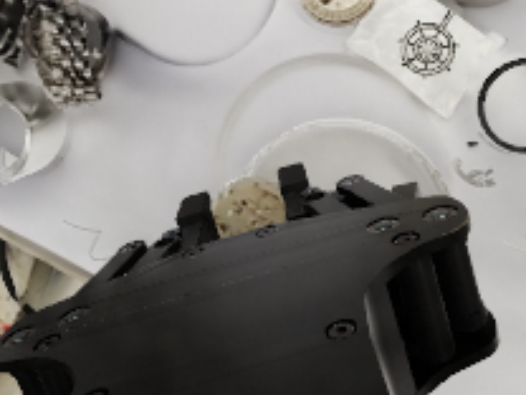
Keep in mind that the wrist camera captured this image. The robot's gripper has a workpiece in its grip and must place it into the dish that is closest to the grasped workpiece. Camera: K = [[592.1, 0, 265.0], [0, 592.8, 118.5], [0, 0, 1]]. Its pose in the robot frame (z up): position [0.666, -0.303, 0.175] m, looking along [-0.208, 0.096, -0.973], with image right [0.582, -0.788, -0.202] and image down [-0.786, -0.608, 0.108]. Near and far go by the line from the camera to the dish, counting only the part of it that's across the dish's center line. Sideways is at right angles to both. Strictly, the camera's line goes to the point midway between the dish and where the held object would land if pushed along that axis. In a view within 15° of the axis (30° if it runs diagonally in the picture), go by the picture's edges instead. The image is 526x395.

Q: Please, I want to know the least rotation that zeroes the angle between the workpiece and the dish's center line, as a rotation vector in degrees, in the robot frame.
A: [-4, 2, 0]
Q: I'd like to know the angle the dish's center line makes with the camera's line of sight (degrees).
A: 18 degrees
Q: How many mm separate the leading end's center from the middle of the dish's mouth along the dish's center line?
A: Unclear from this far: probably 16 to 37 mm. A closer look would help.
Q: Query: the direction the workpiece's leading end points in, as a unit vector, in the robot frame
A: [0.04, 0.06, -1.00]
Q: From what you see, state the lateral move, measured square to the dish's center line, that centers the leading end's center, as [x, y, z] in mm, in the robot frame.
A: [4.3, -24.9, 0.0]
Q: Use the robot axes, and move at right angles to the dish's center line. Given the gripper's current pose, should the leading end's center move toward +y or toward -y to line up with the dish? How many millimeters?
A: -y, 24.9 mm
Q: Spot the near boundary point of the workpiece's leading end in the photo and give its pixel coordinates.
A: (273, 181)
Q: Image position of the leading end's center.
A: (254, 220)
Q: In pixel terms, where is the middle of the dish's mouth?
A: (338, 236)
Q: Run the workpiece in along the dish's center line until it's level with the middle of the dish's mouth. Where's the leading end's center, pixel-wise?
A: (270, 199)
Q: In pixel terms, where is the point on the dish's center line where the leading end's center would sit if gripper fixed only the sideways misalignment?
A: (331, 263)
